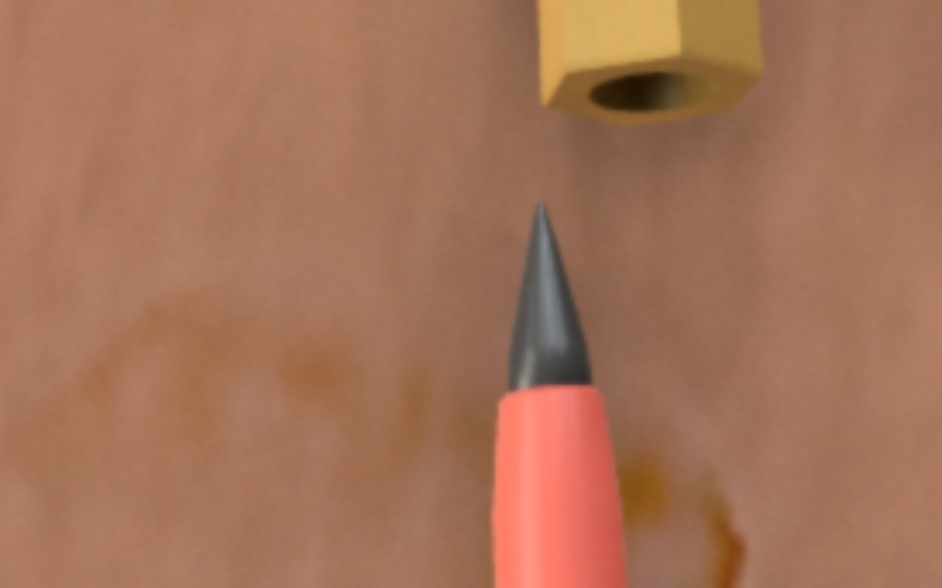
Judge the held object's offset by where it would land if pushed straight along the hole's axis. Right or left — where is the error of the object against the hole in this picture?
Left

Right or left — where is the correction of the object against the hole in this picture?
Right

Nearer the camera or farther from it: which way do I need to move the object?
Farther from it.

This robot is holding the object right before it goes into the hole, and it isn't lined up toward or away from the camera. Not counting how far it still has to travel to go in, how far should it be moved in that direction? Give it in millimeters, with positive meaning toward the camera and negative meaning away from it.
-4 mm

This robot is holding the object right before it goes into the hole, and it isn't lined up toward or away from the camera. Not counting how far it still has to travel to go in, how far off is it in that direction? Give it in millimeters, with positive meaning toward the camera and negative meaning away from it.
+4 mm
